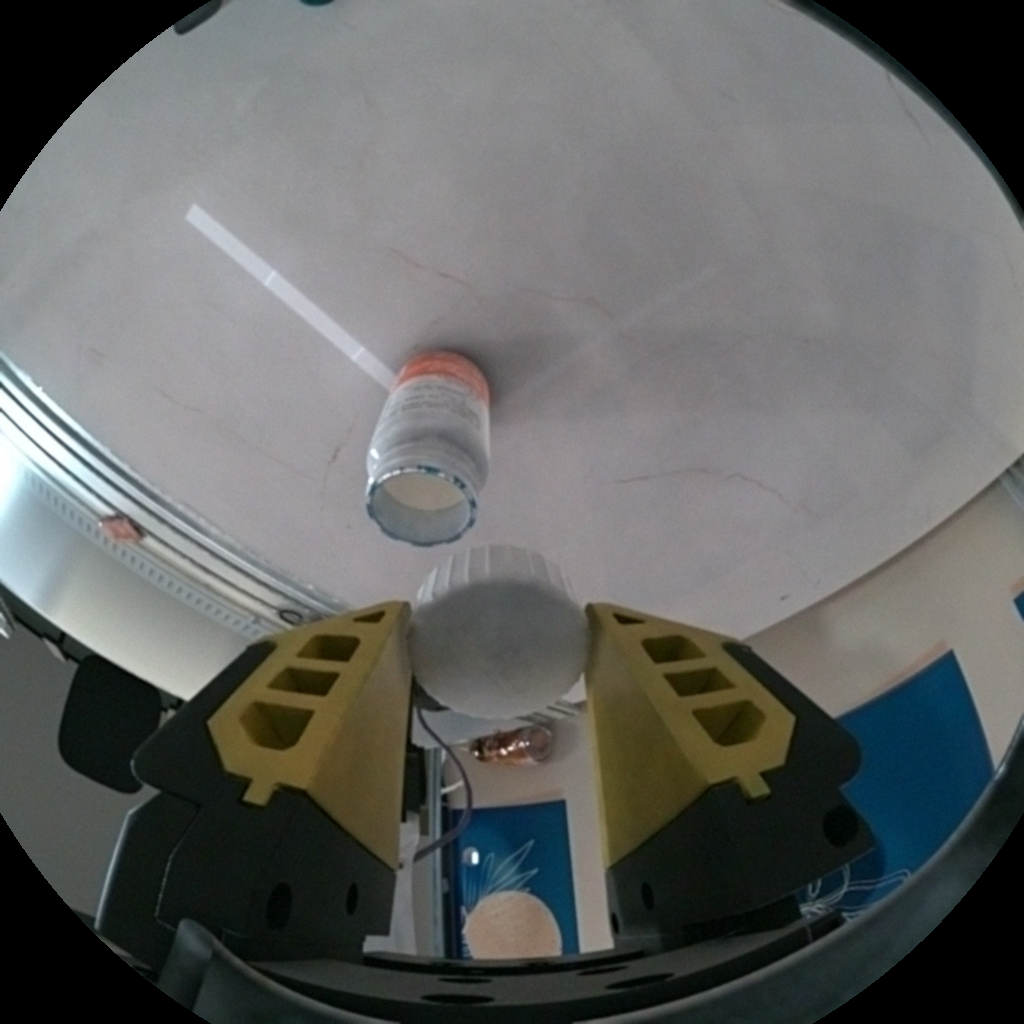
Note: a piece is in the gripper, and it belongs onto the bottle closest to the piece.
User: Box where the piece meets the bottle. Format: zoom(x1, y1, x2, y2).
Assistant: zoom(310, 420, 720, 830)
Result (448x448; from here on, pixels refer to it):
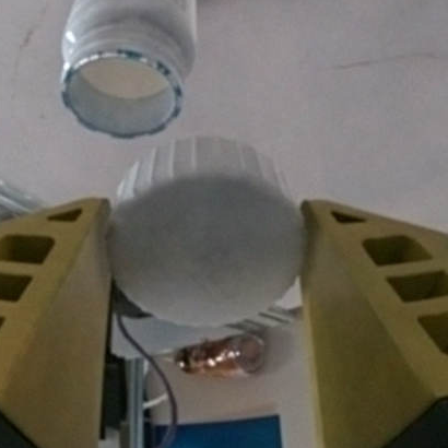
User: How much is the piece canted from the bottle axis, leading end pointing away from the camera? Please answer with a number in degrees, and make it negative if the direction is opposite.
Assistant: 27
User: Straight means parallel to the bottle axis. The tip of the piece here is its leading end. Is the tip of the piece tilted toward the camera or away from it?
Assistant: away
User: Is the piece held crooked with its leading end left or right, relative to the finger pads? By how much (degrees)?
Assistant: Left, 1 degree
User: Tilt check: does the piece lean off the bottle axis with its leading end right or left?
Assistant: Right
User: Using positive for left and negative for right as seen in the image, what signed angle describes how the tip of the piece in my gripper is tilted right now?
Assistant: -3°
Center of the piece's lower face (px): x=204, y=218
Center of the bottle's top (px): x=121, y=100
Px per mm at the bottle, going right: 3.4
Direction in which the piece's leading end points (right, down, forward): [-0.06, -0.31, 0.95]
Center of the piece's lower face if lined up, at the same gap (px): x=105, y=219
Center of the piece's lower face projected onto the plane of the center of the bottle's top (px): x=201, y=99
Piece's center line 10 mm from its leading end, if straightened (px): x=206, y=258
